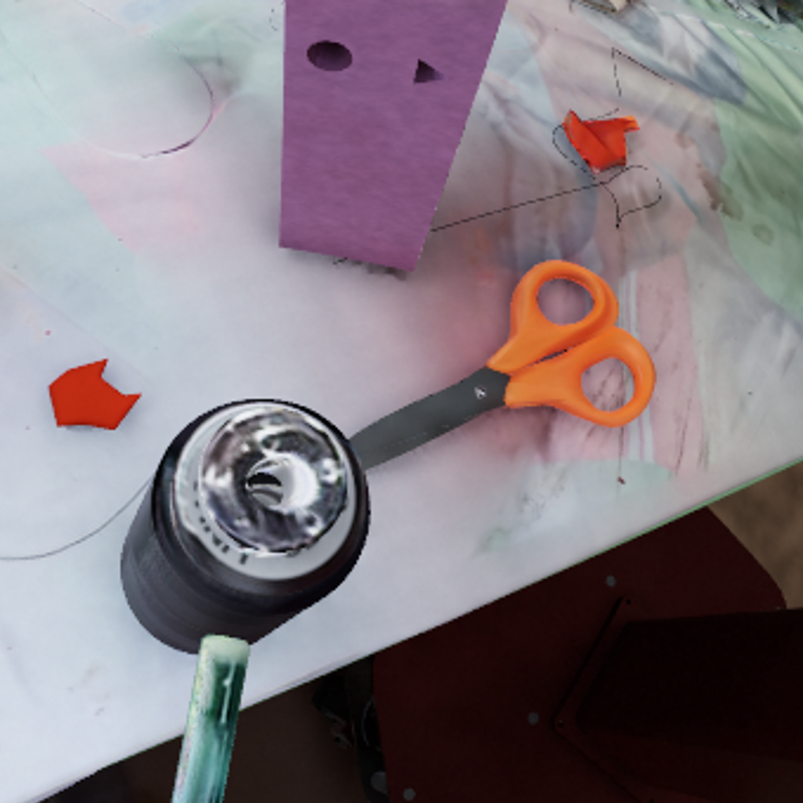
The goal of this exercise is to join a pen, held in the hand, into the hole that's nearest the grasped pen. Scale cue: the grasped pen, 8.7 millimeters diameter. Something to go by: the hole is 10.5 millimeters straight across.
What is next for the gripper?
Shift the pen 0.7 mm left and 2.7 mm to the far side. Then slide it straight in.

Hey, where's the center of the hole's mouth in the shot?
(329, 56)

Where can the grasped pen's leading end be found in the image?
(227, 638)

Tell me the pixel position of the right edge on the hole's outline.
(352, 60)

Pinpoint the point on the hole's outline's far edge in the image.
(327, 71)

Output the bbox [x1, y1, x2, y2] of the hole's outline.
[306, 40, 352, 71]

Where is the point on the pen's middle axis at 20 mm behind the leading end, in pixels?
(206, 750)

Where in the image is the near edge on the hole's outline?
(332, 41)

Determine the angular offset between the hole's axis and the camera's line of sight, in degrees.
44°

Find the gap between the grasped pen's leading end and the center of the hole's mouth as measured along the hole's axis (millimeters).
137.7 mm

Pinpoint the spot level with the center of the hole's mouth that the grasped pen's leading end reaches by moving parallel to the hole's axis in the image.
(334, 49)
